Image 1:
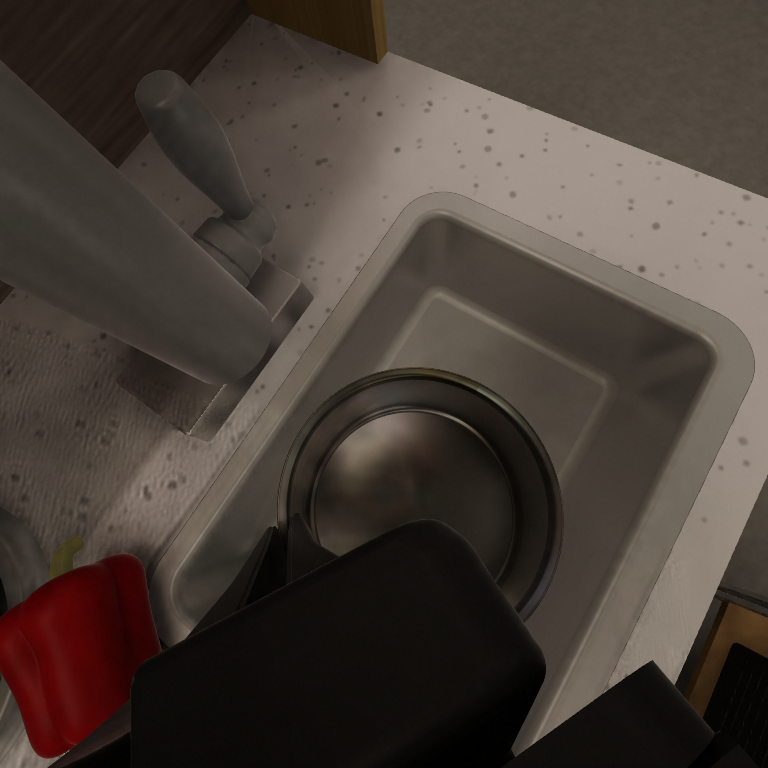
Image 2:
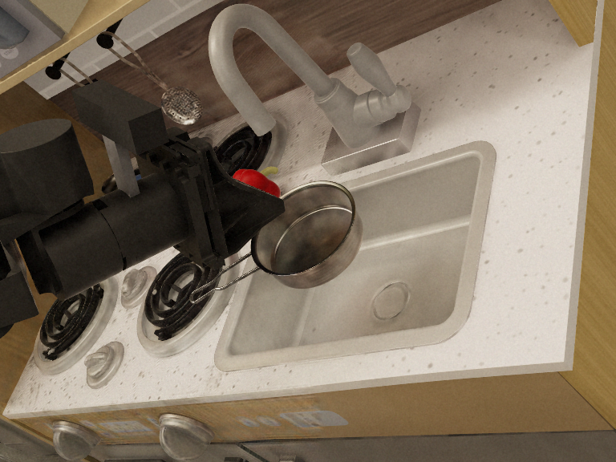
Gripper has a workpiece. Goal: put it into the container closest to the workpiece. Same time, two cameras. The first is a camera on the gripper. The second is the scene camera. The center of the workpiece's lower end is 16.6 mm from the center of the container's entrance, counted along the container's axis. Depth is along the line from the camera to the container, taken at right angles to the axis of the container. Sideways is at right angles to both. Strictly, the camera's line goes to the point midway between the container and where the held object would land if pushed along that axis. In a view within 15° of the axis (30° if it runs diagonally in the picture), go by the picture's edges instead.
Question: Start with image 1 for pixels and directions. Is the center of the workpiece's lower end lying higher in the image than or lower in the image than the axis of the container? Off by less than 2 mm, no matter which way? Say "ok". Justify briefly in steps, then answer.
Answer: Leading end at (413, 504), container at (444, 471)
Gap along the axis ≈ 16.6 mm
Pushed straight in, it lands at (414, 502)
Its miss has a component of 30.7 px toward the bottom of the picture
Scale that way ≈ 2.28 px/mm
Offset = 30.7 / 2.28 = 13.5 mm
Answer: Lower
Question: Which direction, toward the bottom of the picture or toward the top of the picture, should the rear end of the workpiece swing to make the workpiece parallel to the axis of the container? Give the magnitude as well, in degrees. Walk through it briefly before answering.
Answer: Leading end at (413, 504)
20 mm back along its center line: (417, 497)
If it were straight, that would be at (411, 508)
The difference has a component of 10.2 px toward the top of the picture
At about 2.89 px/mm, that's 10.2 / 2.89 = 3.5 mm
Its rear end leans asin(3.5 / 20) = 10° that way, so its leading end points toward the bottom of the picture
Answer: Down, 10°
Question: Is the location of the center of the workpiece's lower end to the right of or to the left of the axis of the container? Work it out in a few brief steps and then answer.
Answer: Leading end at (413, 504), container at (444, 471)
Gap along the axis ≈ 16.6 mm
Pushed straight in, it lands at (414, 502)
Its miss has a component of 31.0 px to the left
Scale that way ≈ 2.22 px/mm
Offset = 31.0 / 2.22 = 14.0 mm
Answer: Left
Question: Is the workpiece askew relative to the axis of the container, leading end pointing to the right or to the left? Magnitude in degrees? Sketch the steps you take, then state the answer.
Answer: Leading end at (413, 504)
20 mm back along its center line: (417, 497)
If it were straight, that would be at (411, 508)
The difference has a component of 5.7 px to the right
At about 2.78 px/mm, that's 5.7 / 2.78 = 2.1 mm
Its rear end leans asin(2.1 / 20) = 6° that way, so its leading end points to the left
Answer: Left, 6°
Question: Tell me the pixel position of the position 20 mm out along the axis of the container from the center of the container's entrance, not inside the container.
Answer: (447, 470)
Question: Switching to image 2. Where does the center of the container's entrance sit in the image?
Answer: (345, 258)
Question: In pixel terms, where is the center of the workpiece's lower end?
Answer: (317, 247)
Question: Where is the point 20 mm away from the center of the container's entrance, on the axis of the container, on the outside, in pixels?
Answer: (331, 245)
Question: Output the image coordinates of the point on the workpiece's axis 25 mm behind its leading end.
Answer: (304, 229)
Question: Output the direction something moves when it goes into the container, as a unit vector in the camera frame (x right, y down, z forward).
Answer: [0.63, 0.55, 0.55]
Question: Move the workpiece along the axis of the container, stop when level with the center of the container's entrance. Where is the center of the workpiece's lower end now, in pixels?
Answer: (330, 257)
